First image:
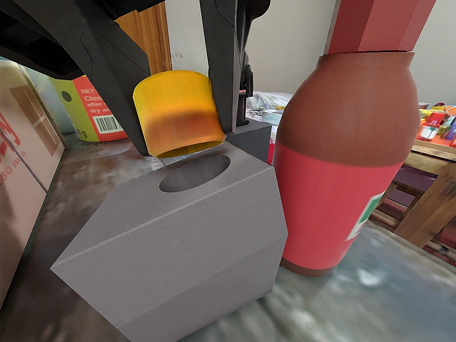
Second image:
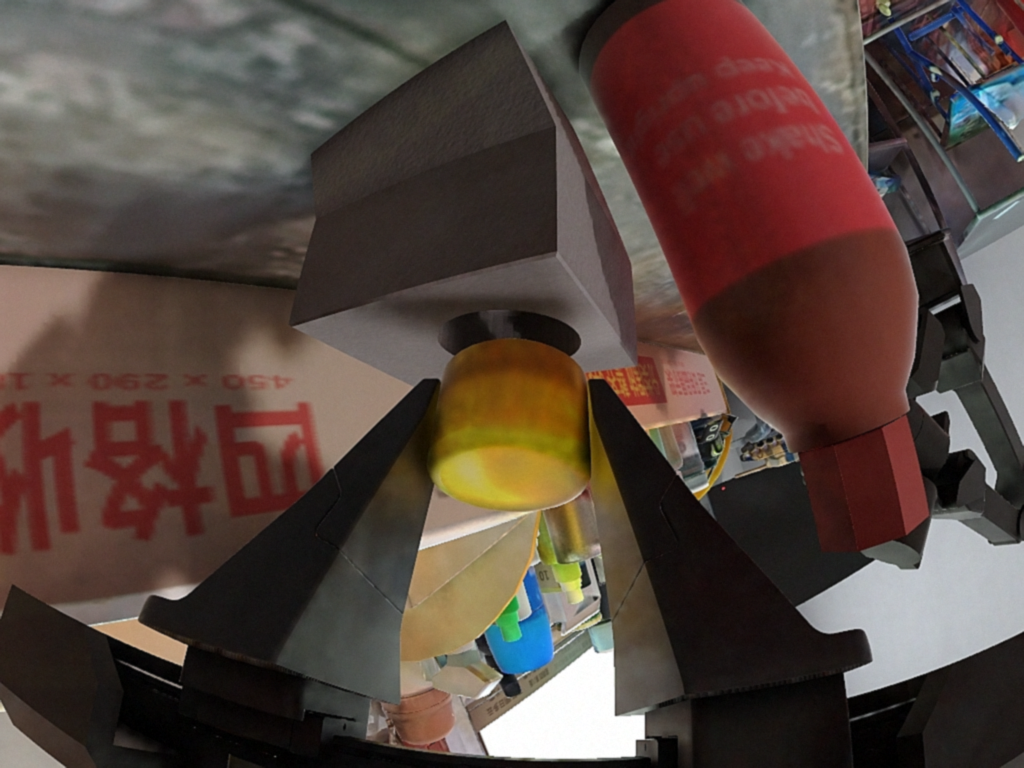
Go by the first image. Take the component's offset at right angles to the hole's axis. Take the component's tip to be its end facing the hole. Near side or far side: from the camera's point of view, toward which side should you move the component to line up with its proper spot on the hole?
Far side
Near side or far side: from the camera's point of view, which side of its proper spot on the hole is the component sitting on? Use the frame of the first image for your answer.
Near side
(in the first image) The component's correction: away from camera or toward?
Away from the camera.
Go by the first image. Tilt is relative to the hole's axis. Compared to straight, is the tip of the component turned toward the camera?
Yes
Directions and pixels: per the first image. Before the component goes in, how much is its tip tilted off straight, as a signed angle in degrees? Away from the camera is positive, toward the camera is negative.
-19°
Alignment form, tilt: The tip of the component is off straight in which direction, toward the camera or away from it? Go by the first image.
The tip is off straight by 19° toward the camera.
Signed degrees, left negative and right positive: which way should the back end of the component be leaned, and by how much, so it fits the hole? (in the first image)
-8°
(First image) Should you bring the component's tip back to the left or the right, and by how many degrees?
The right, 8°
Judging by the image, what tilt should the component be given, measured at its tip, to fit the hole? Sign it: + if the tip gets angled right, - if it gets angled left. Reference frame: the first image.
8°
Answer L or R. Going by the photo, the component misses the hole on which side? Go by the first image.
R
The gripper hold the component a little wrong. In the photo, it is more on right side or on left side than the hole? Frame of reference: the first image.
Right side
